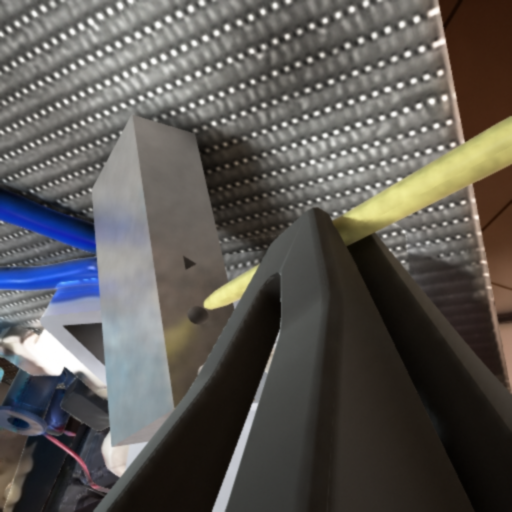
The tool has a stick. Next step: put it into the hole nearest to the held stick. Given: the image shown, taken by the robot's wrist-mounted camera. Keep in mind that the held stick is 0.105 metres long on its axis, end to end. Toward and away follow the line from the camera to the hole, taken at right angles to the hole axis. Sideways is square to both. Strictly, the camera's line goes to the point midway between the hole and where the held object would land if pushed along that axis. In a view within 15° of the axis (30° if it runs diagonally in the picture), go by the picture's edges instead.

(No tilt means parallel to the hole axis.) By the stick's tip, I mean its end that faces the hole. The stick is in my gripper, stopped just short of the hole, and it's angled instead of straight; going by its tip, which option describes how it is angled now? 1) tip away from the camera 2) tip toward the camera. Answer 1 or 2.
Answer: 1
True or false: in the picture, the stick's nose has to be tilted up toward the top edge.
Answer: False
